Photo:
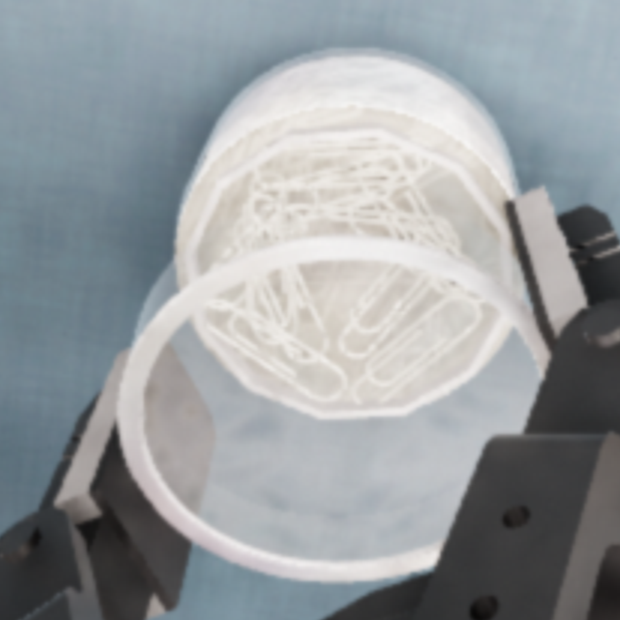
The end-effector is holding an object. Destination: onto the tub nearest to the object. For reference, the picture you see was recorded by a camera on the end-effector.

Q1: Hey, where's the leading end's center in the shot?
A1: [343, 367]
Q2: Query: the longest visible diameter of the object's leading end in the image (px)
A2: 416 px
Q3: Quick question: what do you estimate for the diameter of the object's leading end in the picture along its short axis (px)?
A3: 325 px
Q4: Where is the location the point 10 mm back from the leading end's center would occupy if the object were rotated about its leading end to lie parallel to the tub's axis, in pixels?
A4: [340, 411]
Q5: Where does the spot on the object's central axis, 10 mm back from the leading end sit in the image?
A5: [345, 417]
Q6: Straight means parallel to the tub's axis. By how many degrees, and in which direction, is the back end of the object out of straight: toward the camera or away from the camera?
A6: 6°, away from the camera
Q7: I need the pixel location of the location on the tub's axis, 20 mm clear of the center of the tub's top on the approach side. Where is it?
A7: [343, 354]
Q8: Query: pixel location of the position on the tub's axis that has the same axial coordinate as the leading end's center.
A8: [343, 348]
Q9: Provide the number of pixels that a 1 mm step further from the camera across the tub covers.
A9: 5.4
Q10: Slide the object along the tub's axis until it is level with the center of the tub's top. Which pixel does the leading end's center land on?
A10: [349, 300]
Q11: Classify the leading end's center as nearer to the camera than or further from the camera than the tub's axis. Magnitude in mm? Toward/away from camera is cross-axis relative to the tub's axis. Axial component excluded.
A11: Further, 3.3 mm
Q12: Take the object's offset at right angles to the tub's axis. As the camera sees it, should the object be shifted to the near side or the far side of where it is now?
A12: the near side
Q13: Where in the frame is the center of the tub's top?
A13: [349, 282]
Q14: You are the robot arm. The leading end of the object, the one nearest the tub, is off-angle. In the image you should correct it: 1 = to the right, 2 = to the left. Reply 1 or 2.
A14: 1
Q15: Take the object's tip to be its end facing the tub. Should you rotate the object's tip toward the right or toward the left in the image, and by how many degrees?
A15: Toward the right, 4°
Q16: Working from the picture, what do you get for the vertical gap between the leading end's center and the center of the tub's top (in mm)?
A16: 18.4 mm
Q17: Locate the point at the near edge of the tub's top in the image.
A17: [362, 127]
